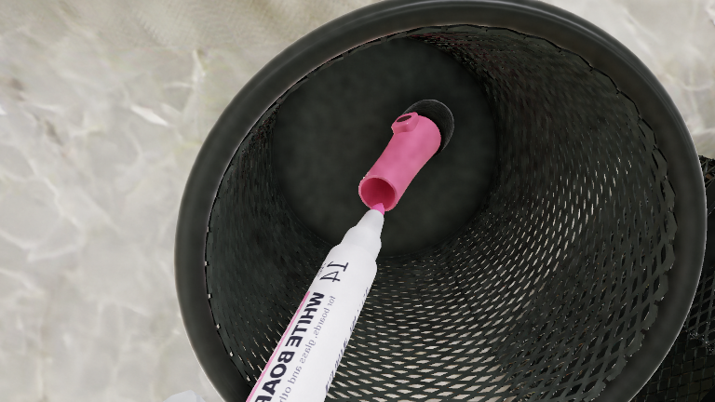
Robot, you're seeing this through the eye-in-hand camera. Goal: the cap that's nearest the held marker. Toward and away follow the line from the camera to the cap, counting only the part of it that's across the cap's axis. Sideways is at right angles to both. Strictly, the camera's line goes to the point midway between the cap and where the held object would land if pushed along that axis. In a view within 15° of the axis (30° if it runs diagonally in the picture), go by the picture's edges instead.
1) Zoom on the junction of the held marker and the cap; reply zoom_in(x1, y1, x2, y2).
zoom_in(280, 140, 430, 290)
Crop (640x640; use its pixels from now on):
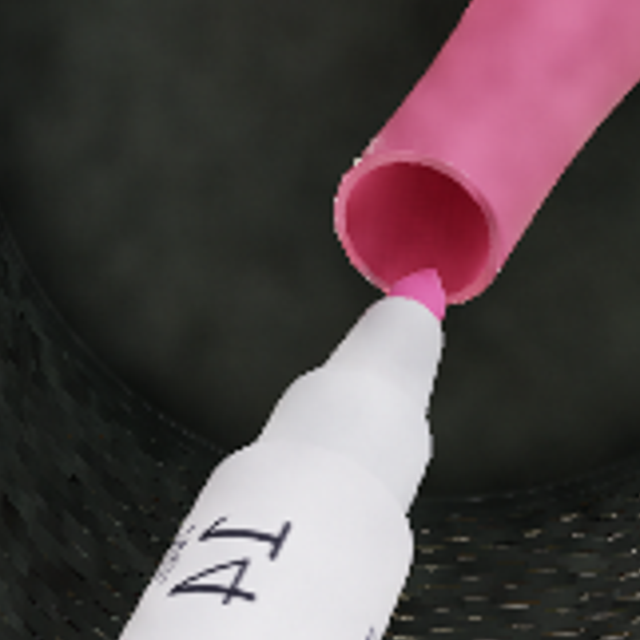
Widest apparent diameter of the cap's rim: 156 px
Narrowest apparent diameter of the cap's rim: 124 px
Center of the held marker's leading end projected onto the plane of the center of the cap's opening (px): (448, 248)
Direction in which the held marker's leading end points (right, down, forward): [0.29, -0.52, 0.81]

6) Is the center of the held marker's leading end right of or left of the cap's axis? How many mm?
2.1 mm right
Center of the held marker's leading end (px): (431, 273)
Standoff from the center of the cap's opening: 2.9 mm

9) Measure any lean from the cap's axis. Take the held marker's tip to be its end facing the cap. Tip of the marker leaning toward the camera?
No

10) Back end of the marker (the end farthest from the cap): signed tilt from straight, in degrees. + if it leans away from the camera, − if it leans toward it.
-3°

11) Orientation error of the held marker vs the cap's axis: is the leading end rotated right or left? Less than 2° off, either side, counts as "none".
Left

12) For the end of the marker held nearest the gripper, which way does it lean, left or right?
right
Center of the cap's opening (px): (417, 230)
